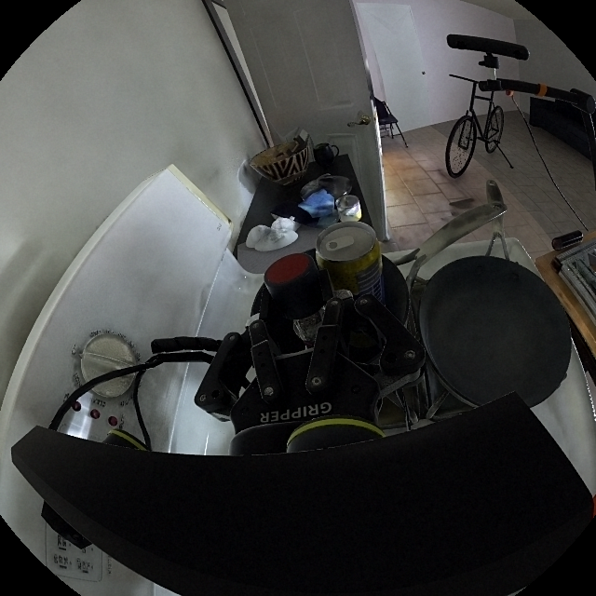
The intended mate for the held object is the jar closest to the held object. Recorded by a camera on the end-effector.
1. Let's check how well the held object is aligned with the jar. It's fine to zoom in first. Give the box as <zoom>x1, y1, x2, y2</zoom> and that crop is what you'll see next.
<zoom>230, 230, 360, 360</zoom>
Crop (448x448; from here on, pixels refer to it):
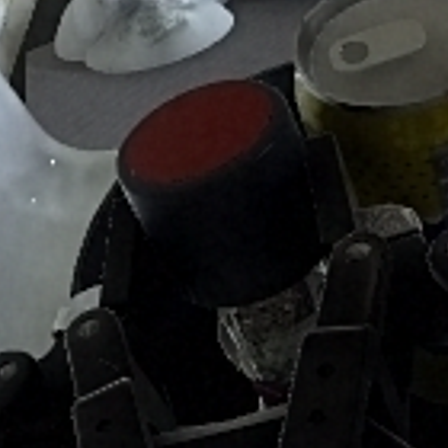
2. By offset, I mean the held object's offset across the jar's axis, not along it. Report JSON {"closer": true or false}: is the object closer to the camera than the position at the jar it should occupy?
{"closer": true}
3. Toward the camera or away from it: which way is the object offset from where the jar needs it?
Toward
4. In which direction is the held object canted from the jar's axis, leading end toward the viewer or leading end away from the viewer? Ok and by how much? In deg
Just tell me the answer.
Toward, 10°
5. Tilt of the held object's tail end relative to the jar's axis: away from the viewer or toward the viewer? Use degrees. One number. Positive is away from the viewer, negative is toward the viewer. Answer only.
10
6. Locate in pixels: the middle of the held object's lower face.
[249, 240]
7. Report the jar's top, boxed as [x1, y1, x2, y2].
[215, 236, 336, 339]
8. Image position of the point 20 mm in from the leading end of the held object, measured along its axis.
[220, 177]
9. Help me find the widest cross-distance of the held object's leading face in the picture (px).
184 px
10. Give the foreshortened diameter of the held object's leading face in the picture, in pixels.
115 px
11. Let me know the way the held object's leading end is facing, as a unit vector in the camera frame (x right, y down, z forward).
[0.35, 0.71, 0.61]
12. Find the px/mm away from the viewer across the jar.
3.0
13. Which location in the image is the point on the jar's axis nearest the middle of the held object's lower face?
[248, 230]
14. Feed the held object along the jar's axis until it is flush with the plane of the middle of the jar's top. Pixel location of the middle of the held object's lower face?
[276, 295]
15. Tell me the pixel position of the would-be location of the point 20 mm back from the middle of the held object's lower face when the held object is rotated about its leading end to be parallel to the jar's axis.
[223, 186]
